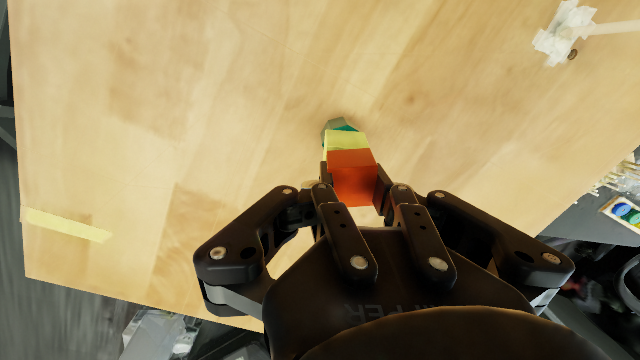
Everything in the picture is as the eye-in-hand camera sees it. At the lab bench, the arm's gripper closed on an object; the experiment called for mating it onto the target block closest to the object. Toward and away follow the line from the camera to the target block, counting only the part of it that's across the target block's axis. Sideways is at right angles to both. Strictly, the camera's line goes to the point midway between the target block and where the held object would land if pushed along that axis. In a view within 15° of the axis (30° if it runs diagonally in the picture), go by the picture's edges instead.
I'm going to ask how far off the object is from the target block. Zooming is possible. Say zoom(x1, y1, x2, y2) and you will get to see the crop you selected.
zoom(300, 110, 400, 210)
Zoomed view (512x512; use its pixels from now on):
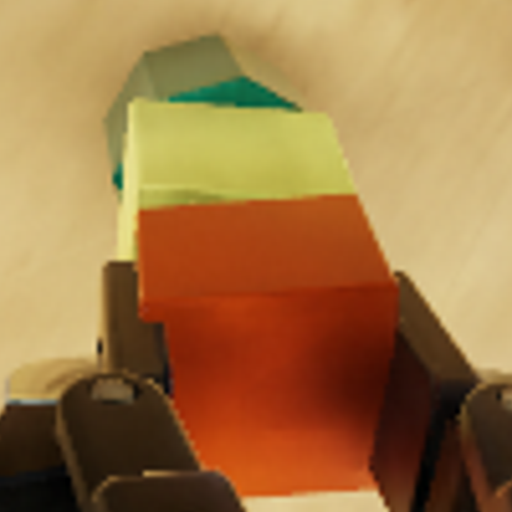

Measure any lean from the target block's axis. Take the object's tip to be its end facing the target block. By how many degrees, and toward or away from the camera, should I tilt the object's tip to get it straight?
5 degrees, away from the camera.

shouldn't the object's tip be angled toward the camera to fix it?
no

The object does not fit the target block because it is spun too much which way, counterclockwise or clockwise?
counterclockwise

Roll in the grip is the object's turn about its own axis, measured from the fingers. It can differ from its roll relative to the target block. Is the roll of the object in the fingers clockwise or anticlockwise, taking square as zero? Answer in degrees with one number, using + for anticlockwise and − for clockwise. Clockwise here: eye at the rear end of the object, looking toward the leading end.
7

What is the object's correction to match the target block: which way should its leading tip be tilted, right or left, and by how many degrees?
Left, 3 degrees

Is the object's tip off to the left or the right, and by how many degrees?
The right, 3°
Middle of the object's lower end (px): (247, 294)
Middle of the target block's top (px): (239, 278)
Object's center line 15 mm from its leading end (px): (262, 347)
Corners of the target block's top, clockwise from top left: (137, 183), (364, 199), (332, 366), (120, 353)
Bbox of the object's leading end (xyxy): [133, 189, 361, 390]
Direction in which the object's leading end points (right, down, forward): [-0.03, -0.54, 0.84]
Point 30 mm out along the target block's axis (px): (272, 366)
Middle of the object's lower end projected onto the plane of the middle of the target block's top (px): (241, 278)
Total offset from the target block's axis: 0.4 mm
